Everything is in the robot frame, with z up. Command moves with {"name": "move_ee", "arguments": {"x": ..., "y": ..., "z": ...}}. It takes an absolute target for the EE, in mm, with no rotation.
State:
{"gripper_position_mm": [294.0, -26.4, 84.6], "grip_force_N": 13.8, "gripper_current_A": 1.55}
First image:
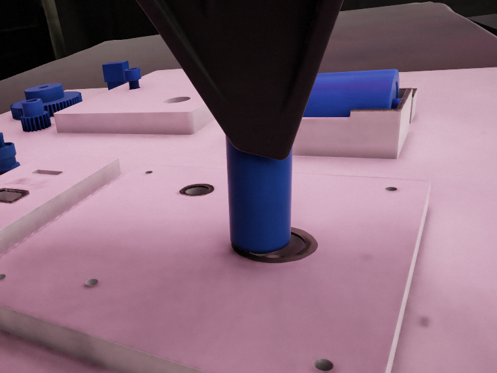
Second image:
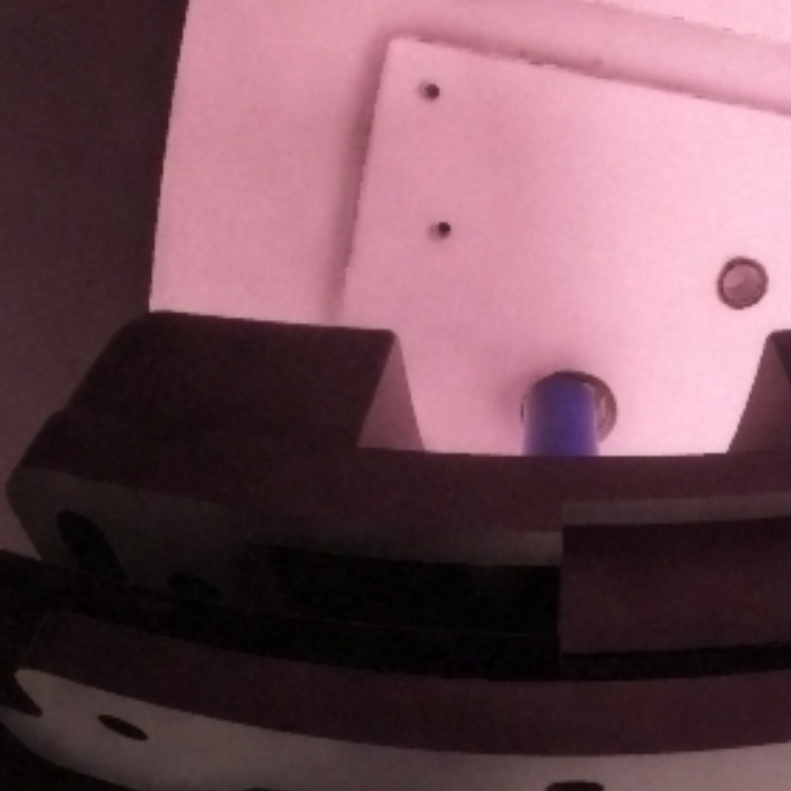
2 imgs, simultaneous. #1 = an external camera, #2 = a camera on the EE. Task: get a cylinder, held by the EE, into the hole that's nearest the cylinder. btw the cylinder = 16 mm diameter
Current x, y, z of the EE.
[294.0, -26.4, 84.6]

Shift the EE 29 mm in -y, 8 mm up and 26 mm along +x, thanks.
{"name": "move_ee", "arguments": {"x": 320.0, "y": -55.4, "z": 92.6}}

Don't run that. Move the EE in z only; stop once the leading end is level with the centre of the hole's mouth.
{"name": "move_ee", "arguments": {"x": 294.0, "y": -26.4, "z": 82.3}}
